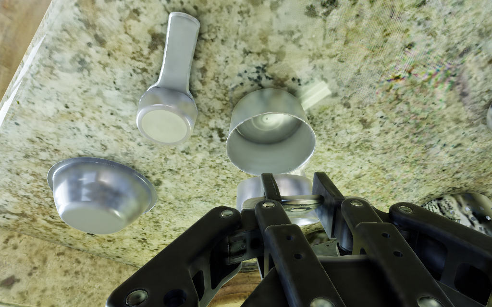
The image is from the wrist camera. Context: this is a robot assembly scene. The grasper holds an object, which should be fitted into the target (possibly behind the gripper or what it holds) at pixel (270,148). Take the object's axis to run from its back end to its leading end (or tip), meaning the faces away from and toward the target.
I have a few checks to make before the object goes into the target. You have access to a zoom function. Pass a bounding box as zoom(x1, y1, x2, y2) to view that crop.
zoom(180, 80, 330, 230)
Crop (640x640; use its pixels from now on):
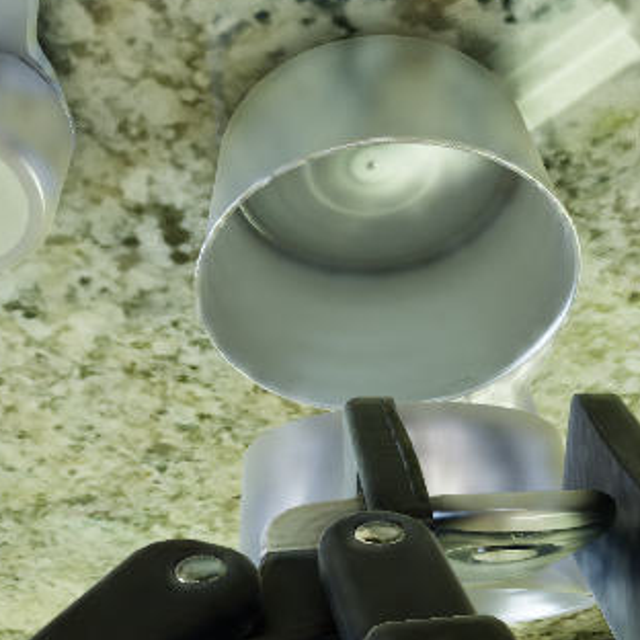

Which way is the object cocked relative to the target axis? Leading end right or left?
Right

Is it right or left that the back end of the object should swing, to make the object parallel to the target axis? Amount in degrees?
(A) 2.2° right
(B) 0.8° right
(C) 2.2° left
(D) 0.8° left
A

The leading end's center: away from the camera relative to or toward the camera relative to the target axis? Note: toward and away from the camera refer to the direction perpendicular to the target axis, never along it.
Away

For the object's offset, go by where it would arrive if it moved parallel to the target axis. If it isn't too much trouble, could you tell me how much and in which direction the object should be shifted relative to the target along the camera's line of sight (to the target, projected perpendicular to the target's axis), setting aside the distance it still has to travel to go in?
9.0 mm toward the camera

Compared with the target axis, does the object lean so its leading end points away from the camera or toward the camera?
Toward

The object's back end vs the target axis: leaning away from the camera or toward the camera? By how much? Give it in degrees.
22.8° away
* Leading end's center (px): (400, 443)
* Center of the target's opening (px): (387, 292)
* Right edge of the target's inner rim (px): (576, 270)
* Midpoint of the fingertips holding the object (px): (478, 460)
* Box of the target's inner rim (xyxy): [201, 146, 575, 410]
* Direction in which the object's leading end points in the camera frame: [-0.04, -0.93, 0.35]
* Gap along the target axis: 35.5 mm
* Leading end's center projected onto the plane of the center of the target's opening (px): (386, 320)
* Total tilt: 22.9°
